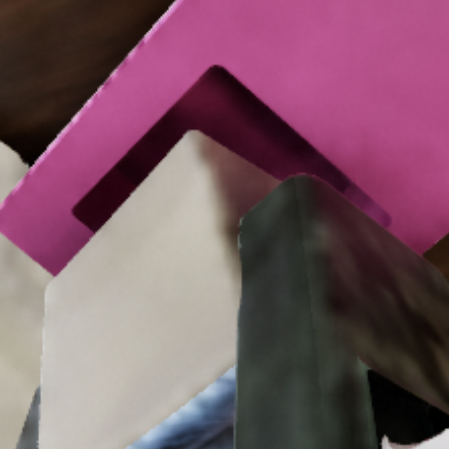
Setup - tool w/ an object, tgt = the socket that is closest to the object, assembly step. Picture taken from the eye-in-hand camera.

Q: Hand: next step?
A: Tilt the object's rear end 18 degrees to the left and 6 degrees toward the viewer, pivoting on its leading end. Turn it 2 degrees clockwise, as seen from its rear end. Move the object 1 mm to the right and 2 mm toward the viewer. Then push it straight in.

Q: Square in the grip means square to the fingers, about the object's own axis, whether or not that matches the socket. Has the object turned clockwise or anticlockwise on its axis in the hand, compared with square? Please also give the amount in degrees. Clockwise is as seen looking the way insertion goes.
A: Anticlockwise, 1 degree
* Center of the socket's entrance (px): [228, 219]
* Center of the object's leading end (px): [211, 263]
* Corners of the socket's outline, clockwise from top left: [214, 58], [395, 219], [238, 343], [68, 212]
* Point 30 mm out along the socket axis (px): [197, 397]
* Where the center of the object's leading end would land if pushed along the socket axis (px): [217, 231]
